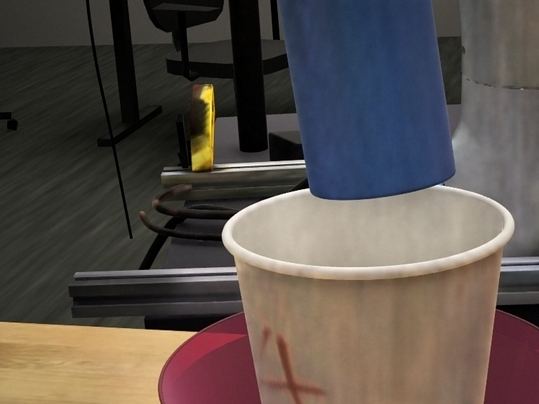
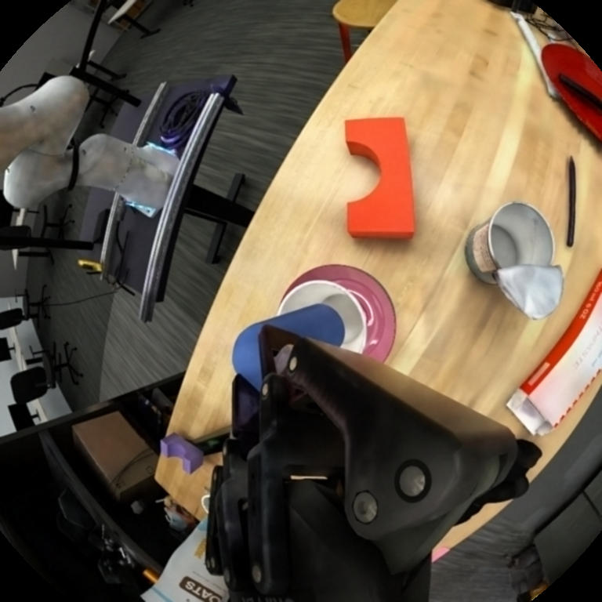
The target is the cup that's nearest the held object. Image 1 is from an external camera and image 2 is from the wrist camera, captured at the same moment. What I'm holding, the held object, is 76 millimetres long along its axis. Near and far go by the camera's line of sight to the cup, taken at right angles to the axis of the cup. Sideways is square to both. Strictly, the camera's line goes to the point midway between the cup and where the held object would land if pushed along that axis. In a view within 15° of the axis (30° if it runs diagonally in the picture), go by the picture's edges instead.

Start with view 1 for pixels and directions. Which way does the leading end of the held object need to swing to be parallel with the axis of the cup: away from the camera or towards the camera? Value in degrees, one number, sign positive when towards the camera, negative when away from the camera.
-5

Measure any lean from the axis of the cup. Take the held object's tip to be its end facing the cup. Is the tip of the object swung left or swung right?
It's swung right.

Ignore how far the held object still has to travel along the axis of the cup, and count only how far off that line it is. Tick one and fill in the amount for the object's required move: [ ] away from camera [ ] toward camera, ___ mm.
Away from camera, 3.2 mm

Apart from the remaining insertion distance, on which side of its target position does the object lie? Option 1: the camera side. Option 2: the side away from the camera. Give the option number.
1

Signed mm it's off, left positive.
-4.7 mm

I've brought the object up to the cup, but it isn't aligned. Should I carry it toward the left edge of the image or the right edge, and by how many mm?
The left edge, 4.7 mm

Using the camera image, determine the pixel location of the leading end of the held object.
[383, 183]

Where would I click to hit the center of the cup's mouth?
[366, 220]

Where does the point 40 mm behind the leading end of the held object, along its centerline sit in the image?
[362, 37]

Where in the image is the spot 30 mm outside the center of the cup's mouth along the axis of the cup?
[363, 115]

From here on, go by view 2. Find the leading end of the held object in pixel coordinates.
[320, 329]

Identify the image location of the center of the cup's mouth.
[318, 331]

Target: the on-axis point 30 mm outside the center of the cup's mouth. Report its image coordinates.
[306, 337]

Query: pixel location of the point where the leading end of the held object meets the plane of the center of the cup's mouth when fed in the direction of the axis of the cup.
[324, 327]

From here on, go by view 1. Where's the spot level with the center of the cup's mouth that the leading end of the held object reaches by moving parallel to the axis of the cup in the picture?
[384, 224]

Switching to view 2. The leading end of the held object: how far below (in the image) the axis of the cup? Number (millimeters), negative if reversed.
-0.5

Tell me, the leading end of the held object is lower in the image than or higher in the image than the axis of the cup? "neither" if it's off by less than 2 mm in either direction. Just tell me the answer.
neither
